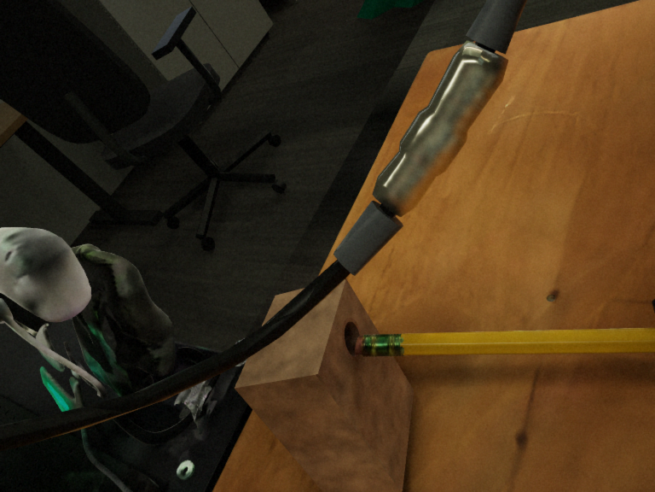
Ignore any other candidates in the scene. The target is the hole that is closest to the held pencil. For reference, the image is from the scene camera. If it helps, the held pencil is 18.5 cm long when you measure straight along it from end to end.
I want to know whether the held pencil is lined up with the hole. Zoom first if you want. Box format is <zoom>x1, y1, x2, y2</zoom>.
<zoom>320, 300, 440, 420</zoom>
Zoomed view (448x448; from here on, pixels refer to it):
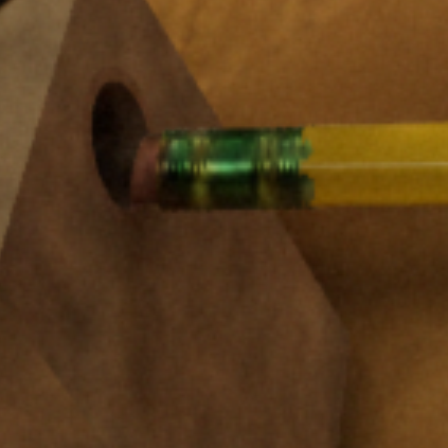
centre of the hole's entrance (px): [122, 145]
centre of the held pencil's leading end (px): [129, 171]
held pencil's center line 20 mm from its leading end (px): [323, 168]
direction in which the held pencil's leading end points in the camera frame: [-0.95, 0.08, 0.32]
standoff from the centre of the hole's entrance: 1 mm
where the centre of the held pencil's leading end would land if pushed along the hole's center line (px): [123, 173]
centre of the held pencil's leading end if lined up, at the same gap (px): [128, 144]
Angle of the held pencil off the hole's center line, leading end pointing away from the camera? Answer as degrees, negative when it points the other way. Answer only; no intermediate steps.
-10
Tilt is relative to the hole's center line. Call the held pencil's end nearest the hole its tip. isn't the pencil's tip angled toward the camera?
yes
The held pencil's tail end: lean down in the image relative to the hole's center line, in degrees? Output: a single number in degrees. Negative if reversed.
+9
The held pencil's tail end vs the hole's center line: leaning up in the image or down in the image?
down
